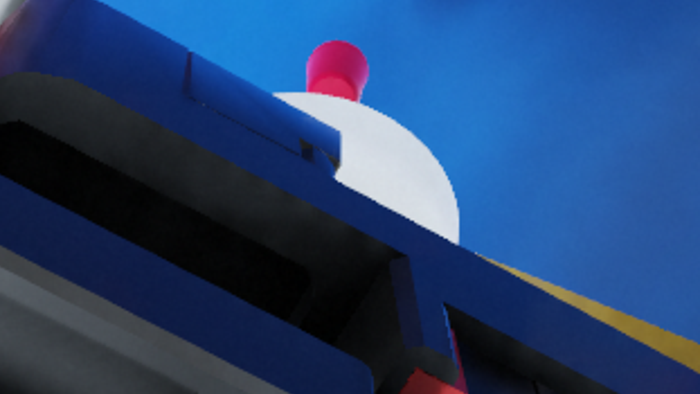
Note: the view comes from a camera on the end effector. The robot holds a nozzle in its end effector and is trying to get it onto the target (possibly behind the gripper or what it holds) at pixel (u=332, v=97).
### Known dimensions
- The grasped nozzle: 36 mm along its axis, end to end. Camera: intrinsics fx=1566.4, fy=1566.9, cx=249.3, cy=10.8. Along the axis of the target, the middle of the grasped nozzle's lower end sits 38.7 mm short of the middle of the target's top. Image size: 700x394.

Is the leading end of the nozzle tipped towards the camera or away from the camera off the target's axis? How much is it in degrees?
towards, 11°
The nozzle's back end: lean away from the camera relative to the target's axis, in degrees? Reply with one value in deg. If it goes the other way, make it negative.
11
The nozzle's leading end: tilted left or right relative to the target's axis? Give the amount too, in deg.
0°
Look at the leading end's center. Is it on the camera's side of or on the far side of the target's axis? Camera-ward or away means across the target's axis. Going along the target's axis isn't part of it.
camera's side
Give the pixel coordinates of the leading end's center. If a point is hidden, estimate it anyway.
[308, 216]
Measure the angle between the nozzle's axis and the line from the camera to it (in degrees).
39°
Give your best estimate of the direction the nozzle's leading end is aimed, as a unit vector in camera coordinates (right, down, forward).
[0.15, -0.51, 0.85]
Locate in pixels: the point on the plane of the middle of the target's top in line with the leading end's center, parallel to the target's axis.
[333, 81]
